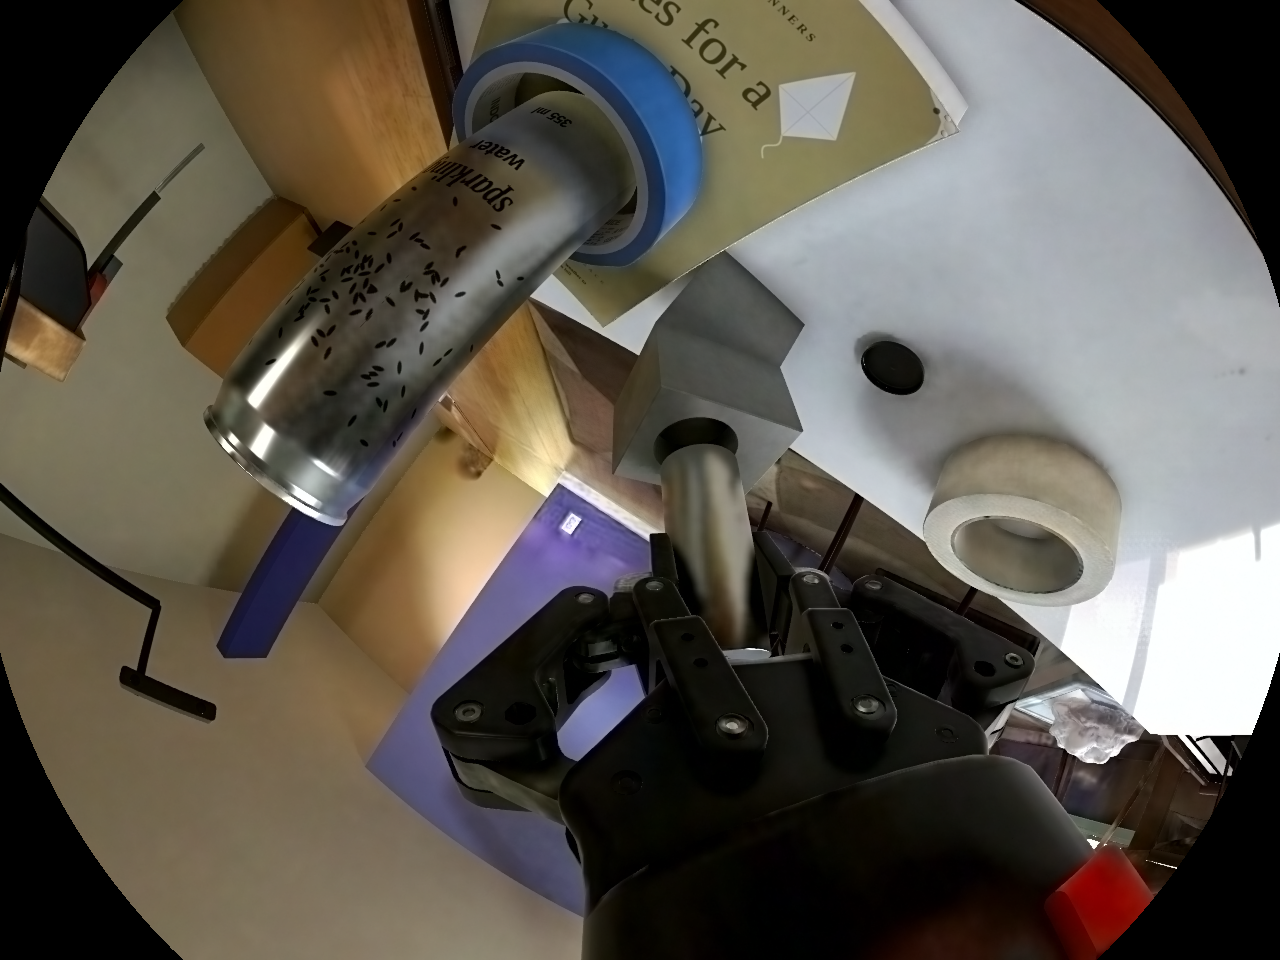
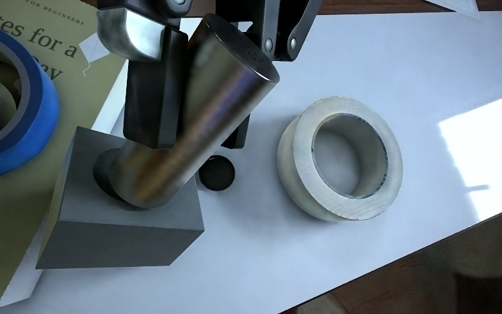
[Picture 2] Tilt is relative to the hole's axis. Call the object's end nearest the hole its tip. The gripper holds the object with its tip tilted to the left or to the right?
The tip is tilted to the left.
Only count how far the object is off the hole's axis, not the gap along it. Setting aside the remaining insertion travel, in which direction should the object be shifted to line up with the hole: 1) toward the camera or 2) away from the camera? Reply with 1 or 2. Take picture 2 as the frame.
2
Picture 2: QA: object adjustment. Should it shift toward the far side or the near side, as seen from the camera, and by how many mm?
Far side, 3.9 mm
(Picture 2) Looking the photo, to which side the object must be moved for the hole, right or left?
Left
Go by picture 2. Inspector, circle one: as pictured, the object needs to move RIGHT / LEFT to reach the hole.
Left
